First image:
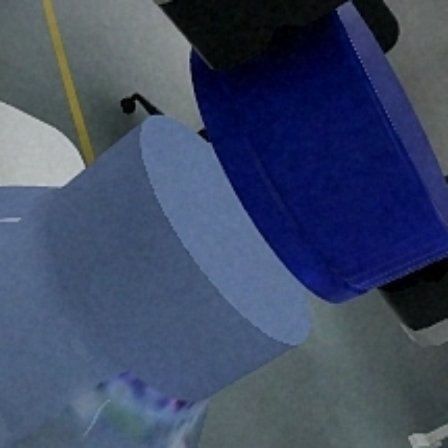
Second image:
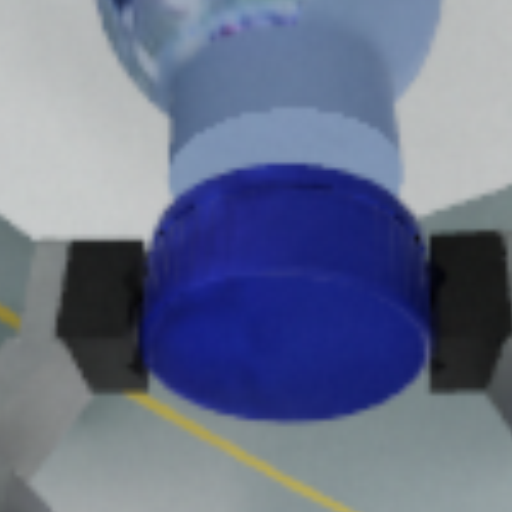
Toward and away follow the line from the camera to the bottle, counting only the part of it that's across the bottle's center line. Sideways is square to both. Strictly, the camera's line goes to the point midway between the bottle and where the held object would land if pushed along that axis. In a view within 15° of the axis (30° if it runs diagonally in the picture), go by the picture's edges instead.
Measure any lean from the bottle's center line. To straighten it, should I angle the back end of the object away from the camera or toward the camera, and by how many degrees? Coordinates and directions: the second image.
Away from the camera, 6.5 degrees
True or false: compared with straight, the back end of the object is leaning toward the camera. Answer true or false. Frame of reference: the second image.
true
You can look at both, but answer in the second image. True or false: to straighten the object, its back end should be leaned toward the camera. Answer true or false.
false
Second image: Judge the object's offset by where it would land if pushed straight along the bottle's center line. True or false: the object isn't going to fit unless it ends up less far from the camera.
True
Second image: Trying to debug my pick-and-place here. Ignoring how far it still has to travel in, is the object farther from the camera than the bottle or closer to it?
Farther
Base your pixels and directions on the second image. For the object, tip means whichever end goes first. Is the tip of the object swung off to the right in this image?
Yes.
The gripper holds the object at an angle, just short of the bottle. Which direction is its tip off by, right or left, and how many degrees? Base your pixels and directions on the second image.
Right, 3.7 degrees
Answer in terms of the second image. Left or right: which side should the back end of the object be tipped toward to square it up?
Right
